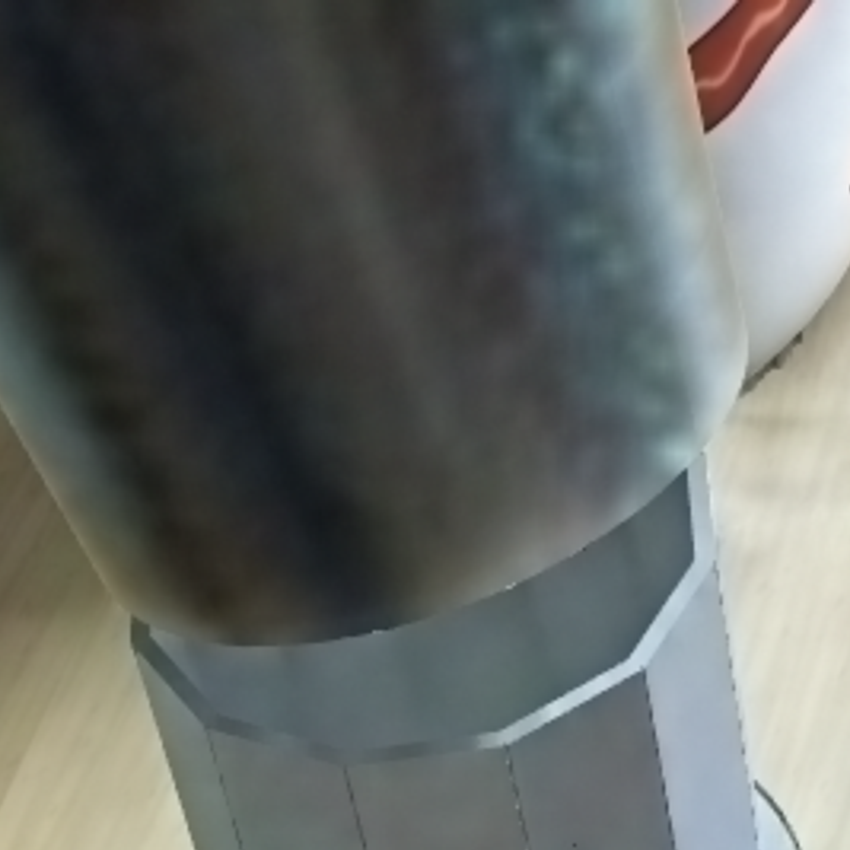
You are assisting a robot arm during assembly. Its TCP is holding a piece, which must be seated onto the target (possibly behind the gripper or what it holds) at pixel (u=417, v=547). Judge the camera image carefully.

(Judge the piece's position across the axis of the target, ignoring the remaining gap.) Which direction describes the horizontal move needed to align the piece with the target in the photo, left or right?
Left
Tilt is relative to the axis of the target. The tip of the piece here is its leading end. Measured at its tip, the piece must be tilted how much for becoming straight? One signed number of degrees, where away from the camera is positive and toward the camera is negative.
+12°
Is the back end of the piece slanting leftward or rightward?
It slants leftward.
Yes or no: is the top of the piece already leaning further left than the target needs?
yes
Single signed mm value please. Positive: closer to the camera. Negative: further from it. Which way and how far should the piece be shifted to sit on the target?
3
